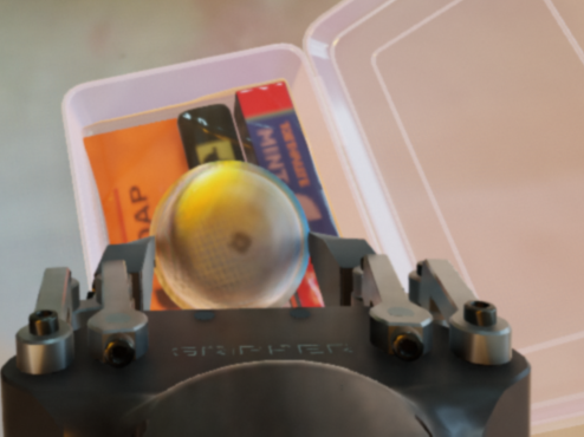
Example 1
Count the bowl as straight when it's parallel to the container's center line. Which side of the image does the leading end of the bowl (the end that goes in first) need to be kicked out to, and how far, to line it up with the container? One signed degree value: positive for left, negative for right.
-3°
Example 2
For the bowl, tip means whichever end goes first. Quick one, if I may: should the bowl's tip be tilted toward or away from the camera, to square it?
Toward
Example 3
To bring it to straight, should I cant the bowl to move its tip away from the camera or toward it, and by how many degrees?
Tip toward the camera, 17°
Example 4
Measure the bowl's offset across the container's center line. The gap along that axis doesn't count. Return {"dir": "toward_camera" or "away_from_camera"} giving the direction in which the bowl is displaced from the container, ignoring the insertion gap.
{"dir": "toward_camera"}
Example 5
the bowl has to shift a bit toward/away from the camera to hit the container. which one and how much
away, 4.4 mm
